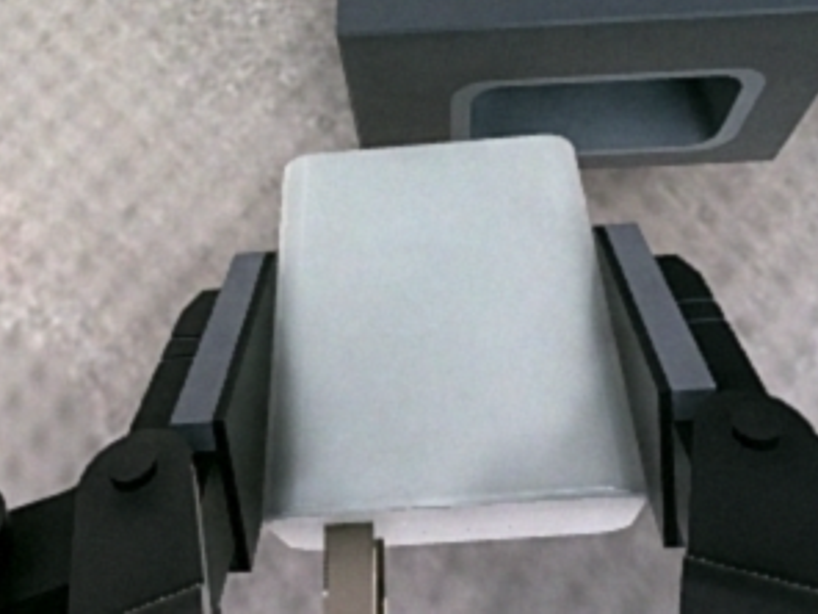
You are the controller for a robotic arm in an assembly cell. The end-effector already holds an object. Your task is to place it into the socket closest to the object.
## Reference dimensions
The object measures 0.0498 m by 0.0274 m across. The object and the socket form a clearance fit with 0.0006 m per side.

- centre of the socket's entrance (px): (599, 118)
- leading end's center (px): (430, 182)
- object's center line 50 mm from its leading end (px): (455, 519)
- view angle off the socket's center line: 63.1 deg
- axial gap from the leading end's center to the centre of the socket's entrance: 15.2 mm
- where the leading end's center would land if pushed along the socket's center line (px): (426, 106)
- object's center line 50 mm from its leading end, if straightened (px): (449, 523)
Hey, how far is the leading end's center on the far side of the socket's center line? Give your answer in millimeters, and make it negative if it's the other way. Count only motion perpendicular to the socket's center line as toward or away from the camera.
-12.2
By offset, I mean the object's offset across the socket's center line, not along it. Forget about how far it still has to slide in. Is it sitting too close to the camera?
Yes
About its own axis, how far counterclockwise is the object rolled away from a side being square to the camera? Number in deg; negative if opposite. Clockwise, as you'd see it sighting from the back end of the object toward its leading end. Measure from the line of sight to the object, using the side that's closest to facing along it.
1.5
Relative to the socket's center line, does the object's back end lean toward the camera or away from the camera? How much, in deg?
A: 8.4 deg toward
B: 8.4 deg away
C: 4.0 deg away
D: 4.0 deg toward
D
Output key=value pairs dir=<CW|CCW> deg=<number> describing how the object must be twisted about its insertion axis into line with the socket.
dir=CW deg=1.9
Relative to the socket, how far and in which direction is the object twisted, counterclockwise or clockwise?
It's twisted 1.9° counterclockwise.
